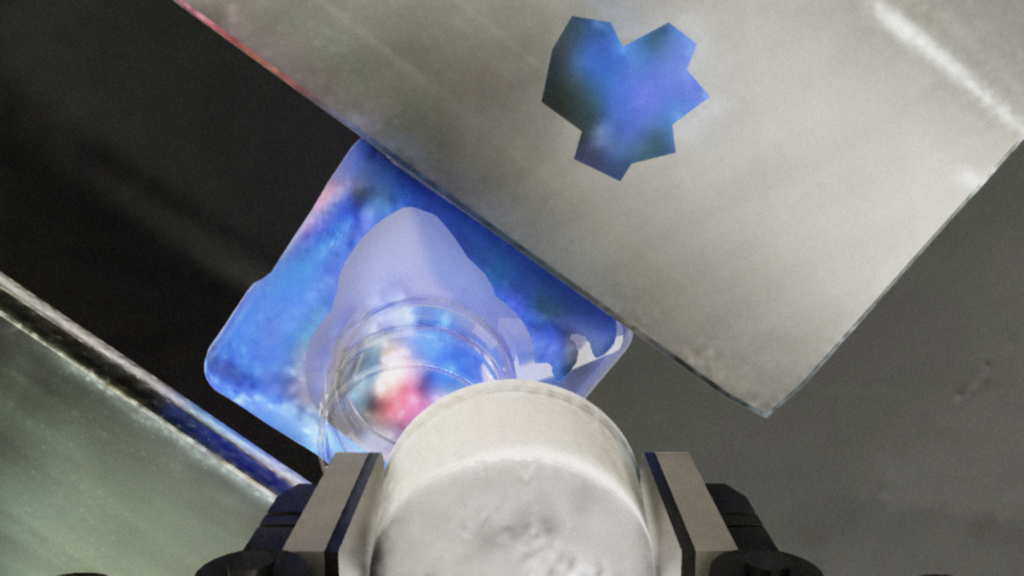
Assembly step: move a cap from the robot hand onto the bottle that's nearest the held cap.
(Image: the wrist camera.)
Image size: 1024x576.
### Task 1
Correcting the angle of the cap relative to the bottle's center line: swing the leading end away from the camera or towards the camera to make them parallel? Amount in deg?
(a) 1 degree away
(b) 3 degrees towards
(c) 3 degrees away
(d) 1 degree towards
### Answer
c

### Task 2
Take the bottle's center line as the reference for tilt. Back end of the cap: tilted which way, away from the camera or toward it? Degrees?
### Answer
Away from the camera, 3°

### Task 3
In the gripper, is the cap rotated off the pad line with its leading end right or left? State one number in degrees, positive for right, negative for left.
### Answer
-1

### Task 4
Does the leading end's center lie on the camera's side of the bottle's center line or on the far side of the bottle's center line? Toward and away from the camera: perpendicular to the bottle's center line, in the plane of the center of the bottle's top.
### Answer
Camera's side

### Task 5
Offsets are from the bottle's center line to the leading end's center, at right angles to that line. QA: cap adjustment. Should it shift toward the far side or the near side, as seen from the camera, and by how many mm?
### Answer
Far side, 1.9 mm
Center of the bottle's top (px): x=413, y=448
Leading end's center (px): x=511, y=498
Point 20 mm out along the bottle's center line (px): x=403, y=502
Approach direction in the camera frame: [-0.01, -0.27, 0.96]
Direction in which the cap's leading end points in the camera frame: [-0.01, -0.31, 0.95]
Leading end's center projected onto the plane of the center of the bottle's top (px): x=510, y=446
